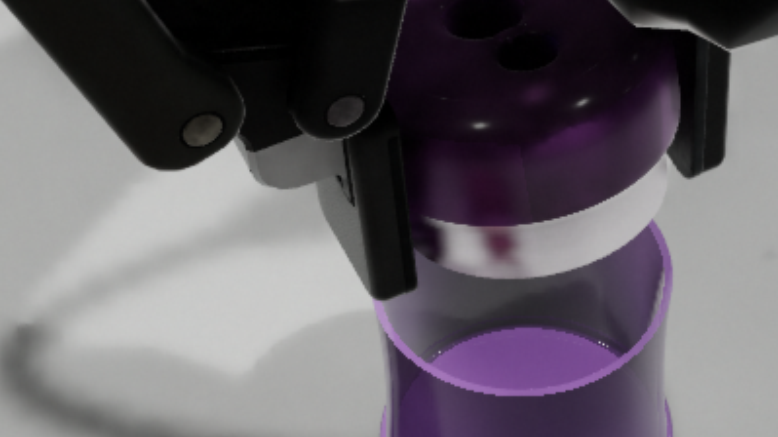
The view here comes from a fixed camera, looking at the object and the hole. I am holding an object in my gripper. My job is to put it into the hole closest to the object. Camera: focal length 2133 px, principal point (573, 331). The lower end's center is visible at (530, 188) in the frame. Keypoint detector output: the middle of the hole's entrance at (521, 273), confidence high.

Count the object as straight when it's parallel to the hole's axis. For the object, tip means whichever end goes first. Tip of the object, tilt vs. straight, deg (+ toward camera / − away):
10.6°
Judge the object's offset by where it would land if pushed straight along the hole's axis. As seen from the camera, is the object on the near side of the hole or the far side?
far
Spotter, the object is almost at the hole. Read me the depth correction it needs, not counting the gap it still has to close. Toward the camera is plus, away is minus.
+11.2 mm
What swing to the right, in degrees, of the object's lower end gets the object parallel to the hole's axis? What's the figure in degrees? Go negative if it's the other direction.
-6.6
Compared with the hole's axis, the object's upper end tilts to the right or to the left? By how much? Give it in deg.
Left, 6.6°
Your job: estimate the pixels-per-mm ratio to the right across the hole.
7.0
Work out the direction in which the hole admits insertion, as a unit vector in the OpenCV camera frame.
[0.00, 0.61, 0.79]
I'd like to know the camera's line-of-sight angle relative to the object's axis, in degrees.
52.2°
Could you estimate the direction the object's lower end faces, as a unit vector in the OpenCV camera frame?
[0.12, 0.74, 0.67]
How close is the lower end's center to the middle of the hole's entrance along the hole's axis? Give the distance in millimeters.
5.8 mm
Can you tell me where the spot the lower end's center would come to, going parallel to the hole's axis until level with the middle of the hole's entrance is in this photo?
(531, 214)
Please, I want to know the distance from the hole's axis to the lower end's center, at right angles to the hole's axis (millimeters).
11.3 mm
